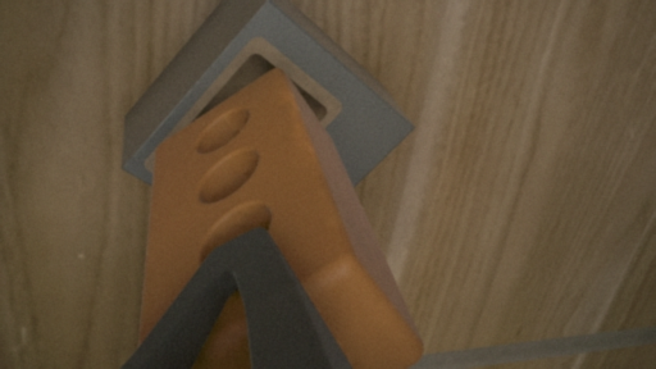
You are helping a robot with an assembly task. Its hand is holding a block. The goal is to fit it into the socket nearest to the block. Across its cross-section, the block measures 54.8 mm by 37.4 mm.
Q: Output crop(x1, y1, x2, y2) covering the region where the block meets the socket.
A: crop(50, 0, 380, 330)
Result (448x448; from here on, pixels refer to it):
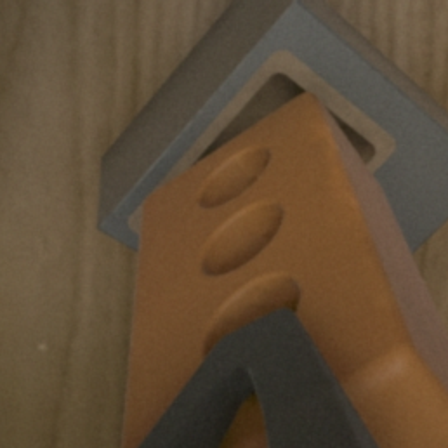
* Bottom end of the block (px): (264, 192)
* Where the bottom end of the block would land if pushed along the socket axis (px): (261, 182)
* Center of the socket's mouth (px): (264, 184)
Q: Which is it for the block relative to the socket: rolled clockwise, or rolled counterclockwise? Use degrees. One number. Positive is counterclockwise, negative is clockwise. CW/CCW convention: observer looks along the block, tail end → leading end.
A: -15
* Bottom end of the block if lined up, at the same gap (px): (266, 193)
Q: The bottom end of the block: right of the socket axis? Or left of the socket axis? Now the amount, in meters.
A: Left, 0.0005 m
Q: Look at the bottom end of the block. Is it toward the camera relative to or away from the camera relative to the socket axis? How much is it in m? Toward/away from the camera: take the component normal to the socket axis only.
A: Toward, 0.0006 m
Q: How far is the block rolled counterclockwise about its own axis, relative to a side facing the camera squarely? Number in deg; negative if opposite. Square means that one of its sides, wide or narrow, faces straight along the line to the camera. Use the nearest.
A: +26
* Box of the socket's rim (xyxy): [144, 68, 380, 283]
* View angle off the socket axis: 30°
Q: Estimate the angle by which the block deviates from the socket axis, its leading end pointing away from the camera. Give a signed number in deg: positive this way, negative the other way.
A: +3
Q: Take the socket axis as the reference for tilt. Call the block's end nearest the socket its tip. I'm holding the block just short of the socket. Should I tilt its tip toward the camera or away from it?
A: Toward the camera.
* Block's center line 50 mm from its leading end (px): (283, 296)
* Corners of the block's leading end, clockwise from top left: (142, 196), (308, 86), (379, 188), (225, 286)
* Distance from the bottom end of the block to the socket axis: 0.0007 m
